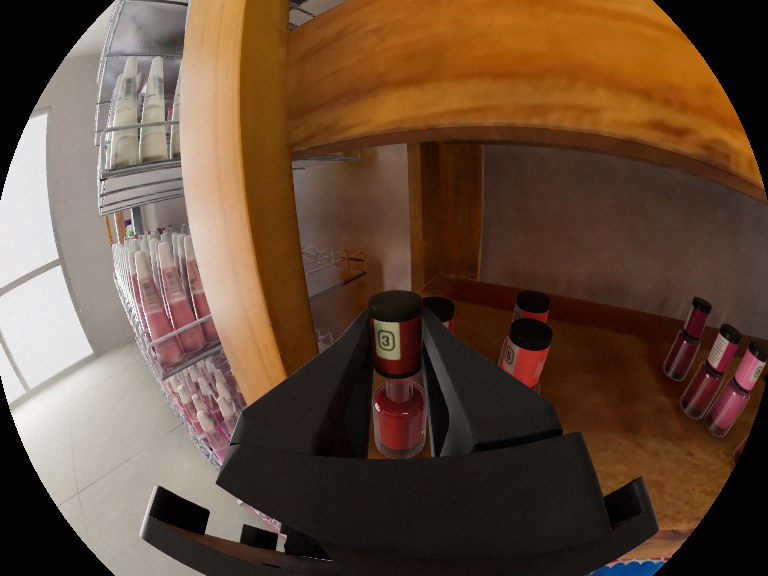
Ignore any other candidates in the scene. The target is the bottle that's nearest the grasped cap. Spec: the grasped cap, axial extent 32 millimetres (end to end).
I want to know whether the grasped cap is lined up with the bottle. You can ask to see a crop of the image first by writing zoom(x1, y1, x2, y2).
zoom(330, 290, 500, 460)
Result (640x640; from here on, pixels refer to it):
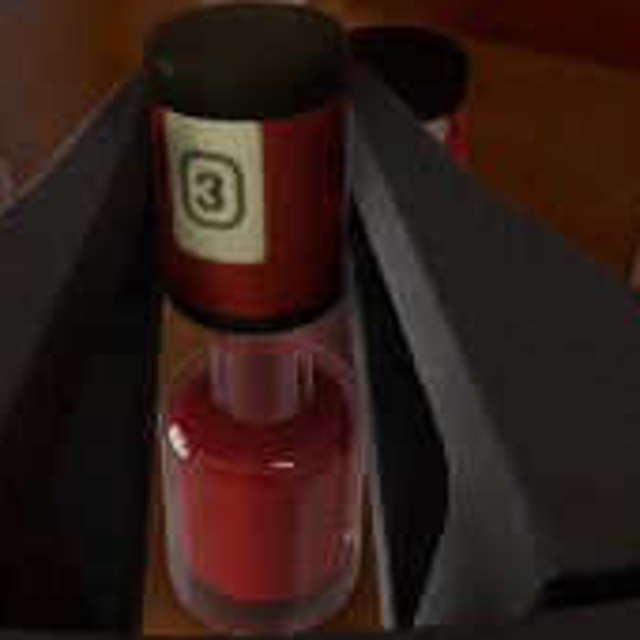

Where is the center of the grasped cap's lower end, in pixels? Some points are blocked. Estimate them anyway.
(256, 280)

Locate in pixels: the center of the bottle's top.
(261, 325)

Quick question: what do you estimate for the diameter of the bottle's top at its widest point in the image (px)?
104

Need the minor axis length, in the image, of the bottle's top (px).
67

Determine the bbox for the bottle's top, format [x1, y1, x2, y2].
[209, 292, 313, 360]

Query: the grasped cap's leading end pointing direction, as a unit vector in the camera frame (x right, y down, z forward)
[0.06, 0.95, 0.31]

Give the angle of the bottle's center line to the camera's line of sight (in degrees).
48

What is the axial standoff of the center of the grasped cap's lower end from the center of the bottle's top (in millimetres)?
8.7

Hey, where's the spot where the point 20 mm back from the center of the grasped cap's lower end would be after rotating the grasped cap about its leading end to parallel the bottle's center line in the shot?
(252, 138)

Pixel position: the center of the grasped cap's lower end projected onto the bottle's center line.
(260, 271)

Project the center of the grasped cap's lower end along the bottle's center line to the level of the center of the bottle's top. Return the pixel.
(257, 334)

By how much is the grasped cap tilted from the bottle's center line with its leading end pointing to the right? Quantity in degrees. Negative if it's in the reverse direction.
1

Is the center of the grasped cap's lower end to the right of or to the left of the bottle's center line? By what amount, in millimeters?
0.6 mm left

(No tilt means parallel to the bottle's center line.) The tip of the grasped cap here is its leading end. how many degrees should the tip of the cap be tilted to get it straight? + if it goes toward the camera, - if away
-5°

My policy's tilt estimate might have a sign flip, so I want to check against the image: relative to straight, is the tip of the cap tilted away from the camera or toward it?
The tip is tilted toward the camera.
